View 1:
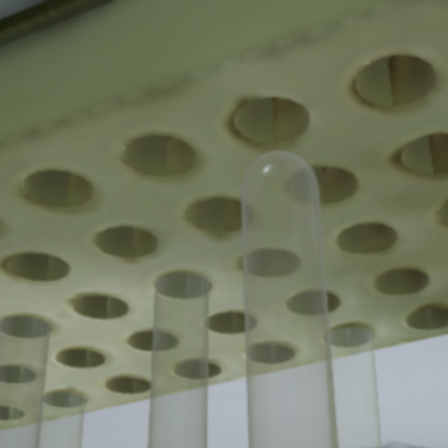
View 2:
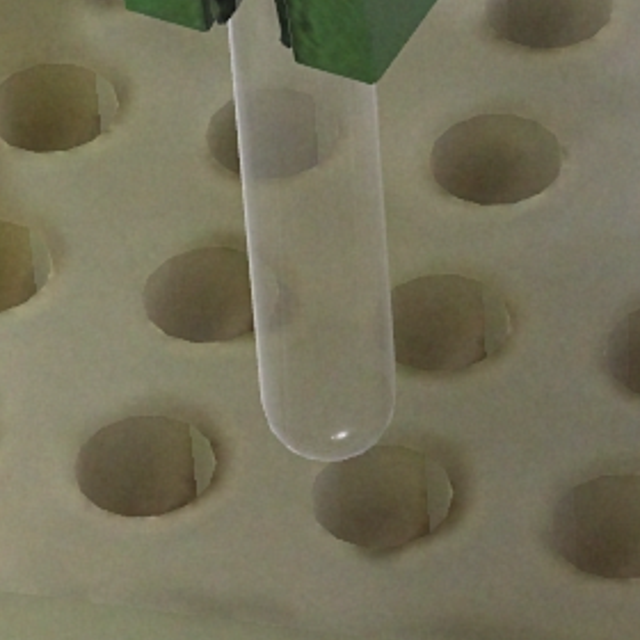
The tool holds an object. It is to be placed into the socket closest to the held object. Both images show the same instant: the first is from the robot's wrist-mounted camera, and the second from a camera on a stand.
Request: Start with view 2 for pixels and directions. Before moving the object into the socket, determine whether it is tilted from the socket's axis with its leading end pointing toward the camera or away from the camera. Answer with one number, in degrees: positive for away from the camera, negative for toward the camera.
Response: -2
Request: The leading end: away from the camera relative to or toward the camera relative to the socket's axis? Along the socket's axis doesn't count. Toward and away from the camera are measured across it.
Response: Toward
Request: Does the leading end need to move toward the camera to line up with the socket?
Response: No
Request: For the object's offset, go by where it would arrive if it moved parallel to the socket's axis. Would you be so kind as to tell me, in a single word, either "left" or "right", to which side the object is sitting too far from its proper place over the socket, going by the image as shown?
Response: left
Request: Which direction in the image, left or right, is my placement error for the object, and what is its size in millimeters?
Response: Left, 3.8 mm
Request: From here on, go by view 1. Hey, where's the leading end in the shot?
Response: (278, 156)
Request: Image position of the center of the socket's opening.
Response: (272, 121)
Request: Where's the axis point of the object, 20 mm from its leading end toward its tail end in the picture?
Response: (284, 276)
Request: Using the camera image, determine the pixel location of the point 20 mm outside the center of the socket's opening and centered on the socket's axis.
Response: (275, 229)
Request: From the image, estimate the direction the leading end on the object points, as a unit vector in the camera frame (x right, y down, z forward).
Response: [-0.06, -0.88, 0.46]
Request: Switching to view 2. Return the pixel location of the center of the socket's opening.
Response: (381, 495)
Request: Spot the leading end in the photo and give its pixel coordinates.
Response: (332, 442)
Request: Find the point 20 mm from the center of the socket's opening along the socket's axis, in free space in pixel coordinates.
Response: (369, 331)
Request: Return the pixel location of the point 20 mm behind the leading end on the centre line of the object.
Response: (319, 268)
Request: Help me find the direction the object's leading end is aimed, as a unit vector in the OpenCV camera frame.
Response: [0.05, 0.74, 0.67]
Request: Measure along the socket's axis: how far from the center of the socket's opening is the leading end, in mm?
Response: 10.2 mm
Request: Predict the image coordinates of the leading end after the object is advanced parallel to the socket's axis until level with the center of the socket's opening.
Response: (339, 525)
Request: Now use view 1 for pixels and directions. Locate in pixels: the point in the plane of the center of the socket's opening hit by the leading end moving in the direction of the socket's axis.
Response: (276, 101)
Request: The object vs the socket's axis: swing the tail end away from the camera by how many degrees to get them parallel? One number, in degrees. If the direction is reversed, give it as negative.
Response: -1
